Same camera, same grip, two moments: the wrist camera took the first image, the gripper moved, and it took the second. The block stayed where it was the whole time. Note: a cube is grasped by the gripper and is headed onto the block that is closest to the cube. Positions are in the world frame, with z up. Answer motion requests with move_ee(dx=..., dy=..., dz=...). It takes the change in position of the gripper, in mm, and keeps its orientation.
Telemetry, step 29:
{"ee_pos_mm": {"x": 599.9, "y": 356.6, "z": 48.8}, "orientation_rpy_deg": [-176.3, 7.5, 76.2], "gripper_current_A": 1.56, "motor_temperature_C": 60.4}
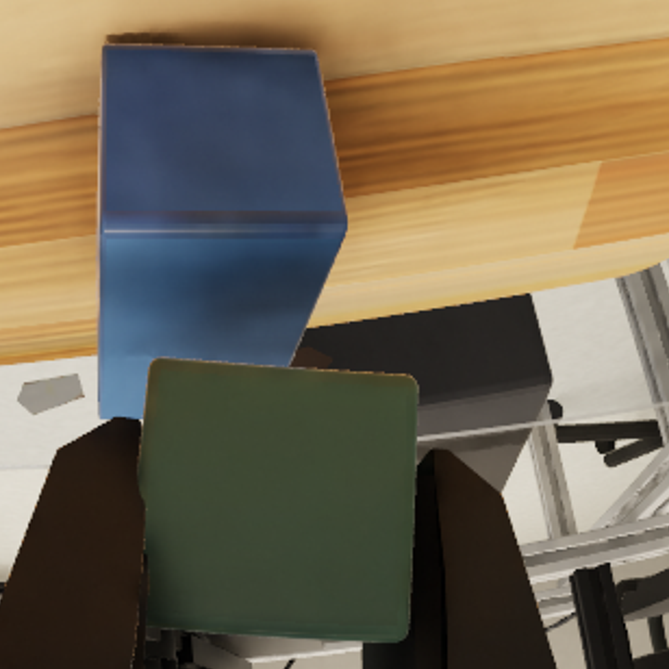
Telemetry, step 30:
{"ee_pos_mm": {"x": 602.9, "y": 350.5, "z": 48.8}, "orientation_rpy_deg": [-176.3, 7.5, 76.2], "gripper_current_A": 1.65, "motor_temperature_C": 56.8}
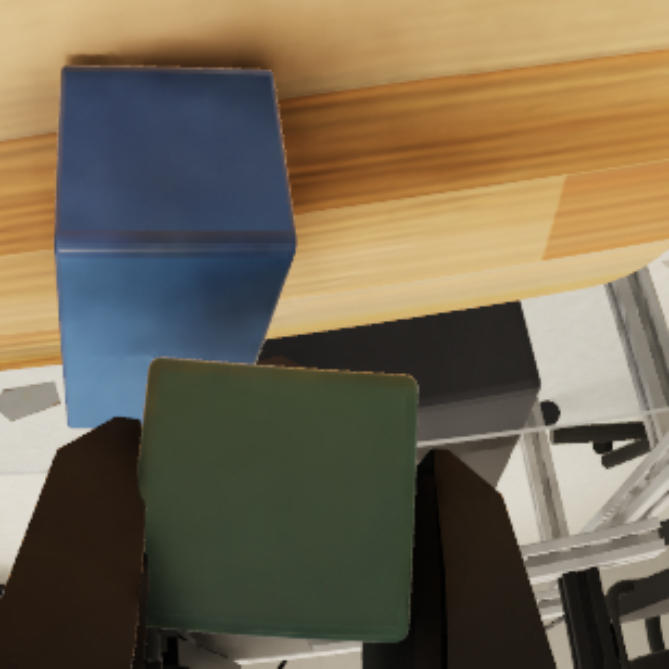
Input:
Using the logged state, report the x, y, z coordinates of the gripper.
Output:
{"x": 602.9, "y": 350.5, "z": 48.8}
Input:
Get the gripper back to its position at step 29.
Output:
move_ee(dx=-3.0, dy=6.1, dz=0.0)
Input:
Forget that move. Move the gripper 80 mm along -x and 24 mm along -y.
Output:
move_ee(dx=-80.0, dy=-24.0, dz=0.0)
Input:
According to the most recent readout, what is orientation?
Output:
[-176.3, 7.5, 76.2]
